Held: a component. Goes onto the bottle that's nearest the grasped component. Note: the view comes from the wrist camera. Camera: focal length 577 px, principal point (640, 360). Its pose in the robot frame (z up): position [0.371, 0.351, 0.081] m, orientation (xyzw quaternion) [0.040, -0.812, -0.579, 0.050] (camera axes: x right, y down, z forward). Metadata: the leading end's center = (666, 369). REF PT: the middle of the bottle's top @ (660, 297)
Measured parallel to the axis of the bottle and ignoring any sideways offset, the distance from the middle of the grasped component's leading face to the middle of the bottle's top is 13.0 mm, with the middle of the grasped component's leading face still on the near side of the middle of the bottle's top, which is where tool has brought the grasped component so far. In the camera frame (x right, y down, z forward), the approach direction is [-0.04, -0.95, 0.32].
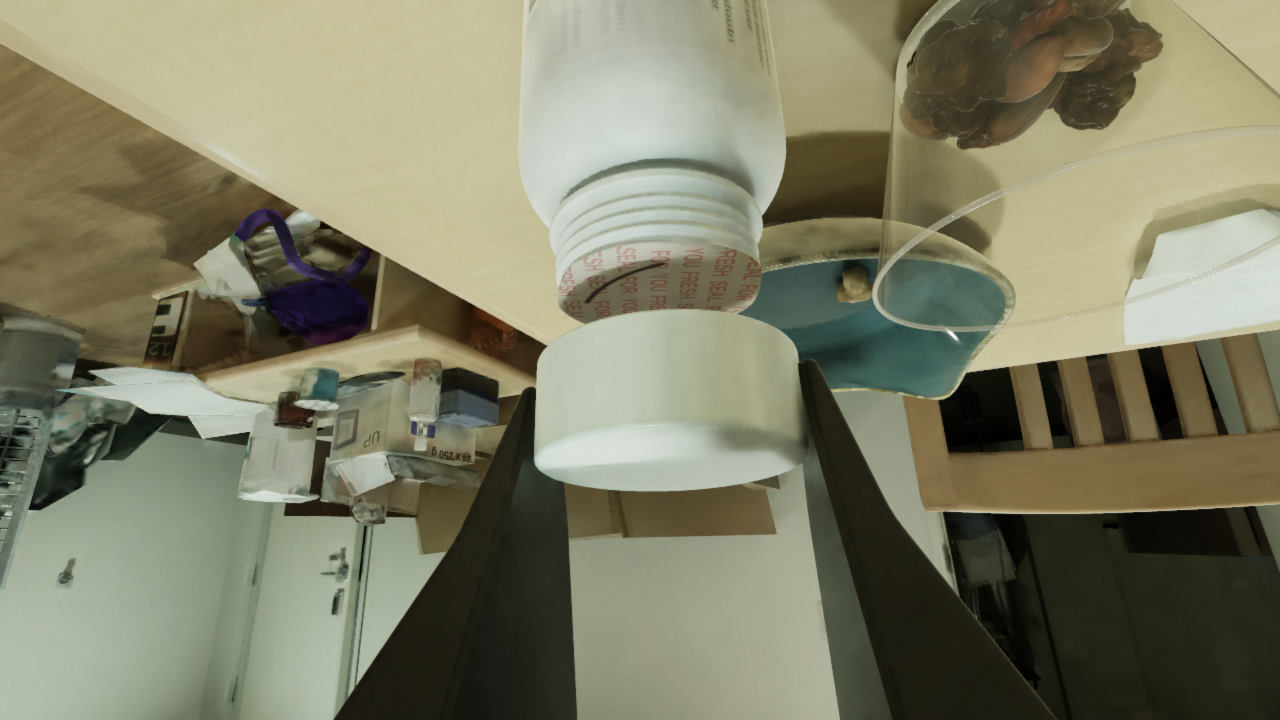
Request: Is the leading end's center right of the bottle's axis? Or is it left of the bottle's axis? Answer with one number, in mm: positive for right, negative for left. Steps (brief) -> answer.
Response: Leading end at (666, 369), bottle at (660, 297)
Gap along the axis ≈ 13.0 mm
Pushed straight on, it lands at (662, 301)
Its miss has a component of 2.0 px right
Scale that way ≈ 5.57 px/mm
Offset = 2.0 / 5.57 = 0.4 mm
=> 0.4
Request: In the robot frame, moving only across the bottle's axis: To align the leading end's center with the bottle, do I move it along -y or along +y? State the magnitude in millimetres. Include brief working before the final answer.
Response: Move right ≈ -0.4 mm, along [-0.98, -0.18, 0.00]
Move farther from the camera ≈ -1.7 mm, along [-0.18, 0.98, 0.00]
y: -0.4 × -0.18 + -1.7 × 0.98 = -1.6 mm
=> 1.6 mm -y
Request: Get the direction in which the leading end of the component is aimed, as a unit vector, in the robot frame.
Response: [-0.02, 0.08, -1.00]
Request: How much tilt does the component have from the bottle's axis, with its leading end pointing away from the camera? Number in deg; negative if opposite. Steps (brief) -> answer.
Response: Leading end at (666, 369)
10 mm back along its center line: (669, 424)
If it were straight, that would be at (669, 425)
The difference has a component of 1.1 px closer to the camera
At about 1.28 px/mm, that's 1.1 / 1.28 = 0.9 mm
Its back end leans asin(0.9 / 10) = 5° that way, so its leading end points farther from the camera
=> 5
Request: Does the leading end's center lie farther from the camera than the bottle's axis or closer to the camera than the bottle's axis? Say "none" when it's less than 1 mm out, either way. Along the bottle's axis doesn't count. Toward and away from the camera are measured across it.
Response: farther
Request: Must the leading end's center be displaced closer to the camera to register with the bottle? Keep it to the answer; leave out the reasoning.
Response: yes
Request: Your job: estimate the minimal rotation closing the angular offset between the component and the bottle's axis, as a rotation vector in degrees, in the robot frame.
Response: [-5, -1, 0]
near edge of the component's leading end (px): (663, 308)
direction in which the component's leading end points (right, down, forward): [-0.03, -0.92, 0.40]
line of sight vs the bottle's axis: 65°
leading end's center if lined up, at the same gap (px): (664, 366)
